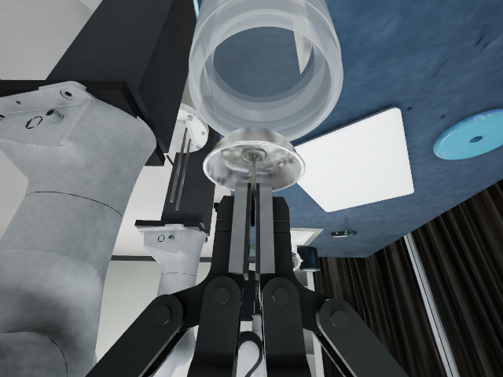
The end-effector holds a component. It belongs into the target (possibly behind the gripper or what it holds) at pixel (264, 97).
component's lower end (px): [254, 146]
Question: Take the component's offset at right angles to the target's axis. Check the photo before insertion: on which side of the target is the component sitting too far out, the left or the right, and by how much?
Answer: The left, 4.4 mm
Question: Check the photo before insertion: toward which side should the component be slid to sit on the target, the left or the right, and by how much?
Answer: The right, 4.4 mm
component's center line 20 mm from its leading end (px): [253, 182]
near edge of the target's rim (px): [266, 26]
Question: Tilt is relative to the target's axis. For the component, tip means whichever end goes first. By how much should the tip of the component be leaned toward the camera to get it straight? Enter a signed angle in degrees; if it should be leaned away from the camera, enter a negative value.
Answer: -4.0°
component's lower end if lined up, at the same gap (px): [264, 106]
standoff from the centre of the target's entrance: 5.0 mm
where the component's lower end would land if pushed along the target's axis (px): [254, 139]
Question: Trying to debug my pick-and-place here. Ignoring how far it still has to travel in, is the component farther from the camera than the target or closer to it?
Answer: Farther
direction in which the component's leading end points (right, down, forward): [0.02, -0.90, 0.44]
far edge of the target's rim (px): [263, 141]
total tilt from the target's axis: 4.0°
